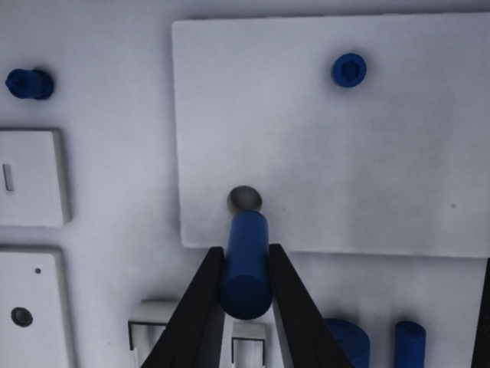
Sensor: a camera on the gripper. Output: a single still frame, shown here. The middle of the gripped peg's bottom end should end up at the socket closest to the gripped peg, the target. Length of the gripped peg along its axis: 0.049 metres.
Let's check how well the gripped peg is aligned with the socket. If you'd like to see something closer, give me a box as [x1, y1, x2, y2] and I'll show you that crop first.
[160, 150, 330, 320]
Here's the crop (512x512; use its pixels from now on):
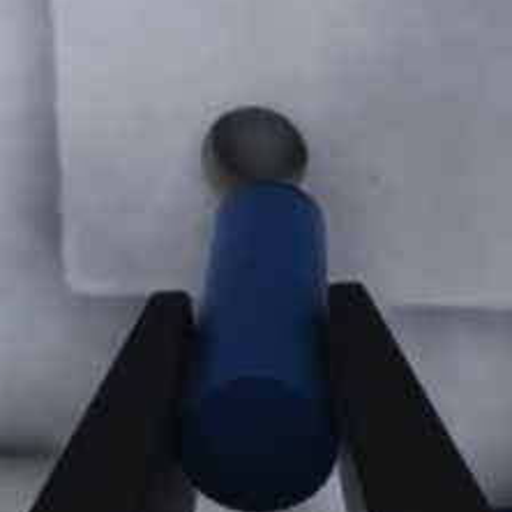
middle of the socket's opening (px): (253, 159)
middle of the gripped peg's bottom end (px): (269, 231)
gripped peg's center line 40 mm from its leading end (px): (259, 397)
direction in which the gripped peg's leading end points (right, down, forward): [0.04, -0.33, 0.94]
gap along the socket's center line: 20.8 mm
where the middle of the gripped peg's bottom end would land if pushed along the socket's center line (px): (280, 187)
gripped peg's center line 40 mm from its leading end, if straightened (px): (236, 360)
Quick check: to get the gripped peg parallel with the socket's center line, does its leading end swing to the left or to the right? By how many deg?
right, 5.1 degrees
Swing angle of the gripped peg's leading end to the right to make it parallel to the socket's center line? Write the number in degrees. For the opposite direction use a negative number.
5.1
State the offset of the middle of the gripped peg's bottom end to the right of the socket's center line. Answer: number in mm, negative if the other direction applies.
5.4
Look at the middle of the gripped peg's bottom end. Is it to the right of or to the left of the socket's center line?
right
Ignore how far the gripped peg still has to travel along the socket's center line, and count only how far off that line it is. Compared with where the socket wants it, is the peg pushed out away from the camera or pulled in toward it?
Pushed out
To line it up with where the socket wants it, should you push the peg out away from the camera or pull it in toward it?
Pull in
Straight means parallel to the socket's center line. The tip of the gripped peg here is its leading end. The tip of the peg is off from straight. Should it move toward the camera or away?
away
